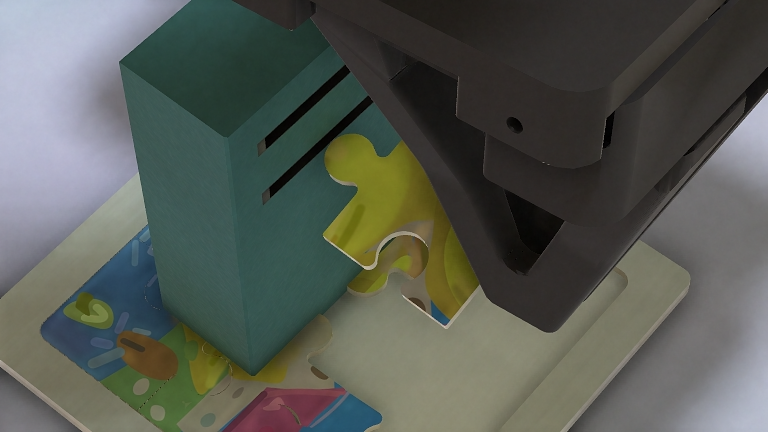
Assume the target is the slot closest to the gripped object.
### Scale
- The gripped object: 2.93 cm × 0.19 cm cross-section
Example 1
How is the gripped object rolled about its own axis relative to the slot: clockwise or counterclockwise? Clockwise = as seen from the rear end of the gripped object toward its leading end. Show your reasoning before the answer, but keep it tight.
Across its leading end, its midline runs from [319, 159] to [343, 131]
Matched to the slot, that would run from [318, 157] to [343, 134]
So it's rolled about 16° counterclockwise
So: counterclockwise
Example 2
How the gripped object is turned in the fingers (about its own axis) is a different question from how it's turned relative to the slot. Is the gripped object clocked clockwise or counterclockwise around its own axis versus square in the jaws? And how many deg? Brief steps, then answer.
Across its leading end, its midline runs from [319, 159] to [343, 131]
Square in the fingers, that would run from [319, 155] to [343, 136]
So it's rolled about 25° counterclockwise
So: 25 deg counterclockwise
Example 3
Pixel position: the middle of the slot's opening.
[325, 140]
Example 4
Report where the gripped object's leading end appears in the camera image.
[331, 145]
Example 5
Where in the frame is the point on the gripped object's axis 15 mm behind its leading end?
[392, 189]
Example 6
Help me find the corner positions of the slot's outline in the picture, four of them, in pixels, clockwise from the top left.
[269, 187], [379, 84], [379, 95], [270, 198]
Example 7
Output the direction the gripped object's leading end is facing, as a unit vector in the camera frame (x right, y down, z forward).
[-0.76, -0.55, 0.36]
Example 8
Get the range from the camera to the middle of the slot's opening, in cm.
37.2 cm
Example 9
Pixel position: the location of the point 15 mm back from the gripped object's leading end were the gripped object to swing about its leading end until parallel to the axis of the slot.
[393, 189]
